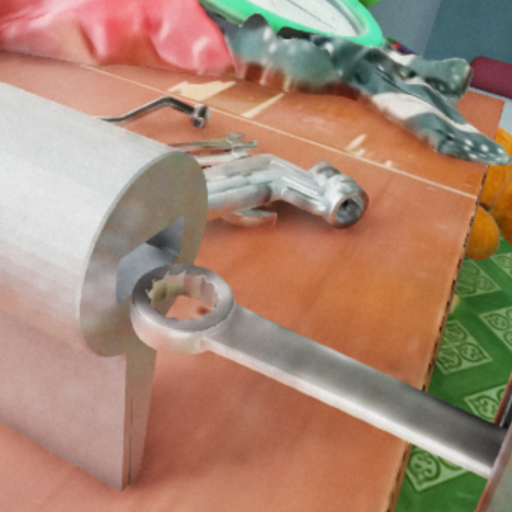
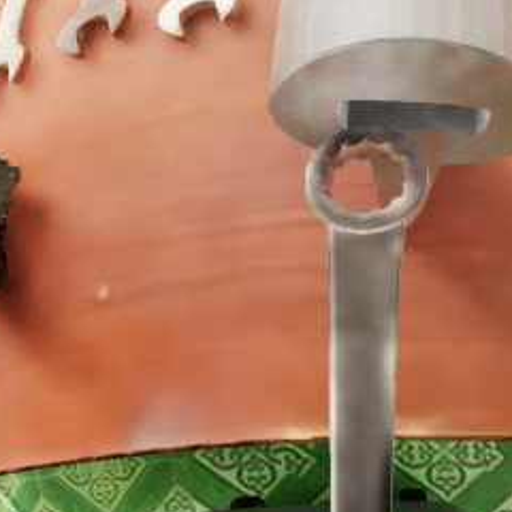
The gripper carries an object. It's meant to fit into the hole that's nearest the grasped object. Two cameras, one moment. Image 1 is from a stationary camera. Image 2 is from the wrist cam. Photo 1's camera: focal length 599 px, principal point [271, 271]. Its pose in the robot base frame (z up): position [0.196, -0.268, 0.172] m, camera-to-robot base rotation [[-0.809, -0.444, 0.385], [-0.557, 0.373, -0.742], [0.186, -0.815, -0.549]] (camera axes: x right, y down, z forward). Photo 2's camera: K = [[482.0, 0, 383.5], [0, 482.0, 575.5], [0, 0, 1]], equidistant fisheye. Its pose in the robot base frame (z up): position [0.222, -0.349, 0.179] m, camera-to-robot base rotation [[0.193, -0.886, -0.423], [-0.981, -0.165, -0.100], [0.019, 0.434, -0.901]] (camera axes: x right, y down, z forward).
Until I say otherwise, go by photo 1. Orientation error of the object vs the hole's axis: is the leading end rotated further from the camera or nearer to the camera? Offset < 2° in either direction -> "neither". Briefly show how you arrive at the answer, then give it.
If it were straight, the object would be seen about 64° from end-on
It's seen about 65° from end-on
Its back end leans 65 - 64 = 1° further from the camera, so its leading end points nearer to the camera
Answer: neither

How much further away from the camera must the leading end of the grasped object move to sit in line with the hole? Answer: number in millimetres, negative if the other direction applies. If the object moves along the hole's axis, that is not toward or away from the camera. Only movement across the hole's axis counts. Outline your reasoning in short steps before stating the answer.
Photo 1: leading end at [139, 287], hole at [152, 258]
Photo 2: leading end at [368, 131], hole at [413, 116]
Let g be the gap along the axis, d the offset away from photo 1's camera, and s the offset downward in photo 1
s ≈ 6.4 mm
In photo 1 it looks 0.2 mm out along the axis: 0.9 g + 0.44 d - 0.01 s = 0.2
In photo 2 it looks -7.1 mm across the axis (right is positive): 0.73 d - 0.69 s = -7.1
Solving: g = 2.1 mm, d = -3.7 mm
Answer: 3.7

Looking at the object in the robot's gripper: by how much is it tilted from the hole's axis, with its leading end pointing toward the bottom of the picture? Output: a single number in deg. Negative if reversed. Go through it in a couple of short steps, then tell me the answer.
Leading end at [139, 287]
50 mm back along its center line: [375, 397]
If it were straight, that would be at [375, 396]
The difference has a component of 1.0 px toward the bottom of the picture
At about 5.7 px/mm, that's 1.0 / 5.7 = 0.2 mm
Its back end leans asin(0.2 / 50) = 0° that way
Answer: 0

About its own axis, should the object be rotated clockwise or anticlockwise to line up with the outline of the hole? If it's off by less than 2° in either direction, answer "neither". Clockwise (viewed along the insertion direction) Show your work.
Across its leading end, its midline runs from [123, 302] to [155, 273]
Matched to the hole, that would run from [123, 300] to [154, 275]
So it's rolled about 6° anticlockwise
Answer: Clockwise

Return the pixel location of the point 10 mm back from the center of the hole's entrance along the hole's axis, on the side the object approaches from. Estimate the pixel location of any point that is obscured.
[193, 276]

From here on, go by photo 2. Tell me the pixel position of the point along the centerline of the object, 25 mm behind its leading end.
[364, 266]

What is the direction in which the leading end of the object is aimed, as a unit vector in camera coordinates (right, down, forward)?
[0.02, -0.90, -0.44]

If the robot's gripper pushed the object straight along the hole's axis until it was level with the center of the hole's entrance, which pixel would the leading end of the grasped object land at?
[369, 121]

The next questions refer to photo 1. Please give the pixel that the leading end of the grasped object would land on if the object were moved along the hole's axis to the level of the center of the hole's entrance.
[131, 283]

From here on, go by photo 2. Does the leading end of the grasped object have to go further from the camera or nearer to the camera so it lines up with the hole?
Nearer

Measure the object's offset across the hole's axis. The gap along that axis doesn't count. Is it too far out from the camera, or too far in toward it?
Too far out from the camera, 2.4 mm.
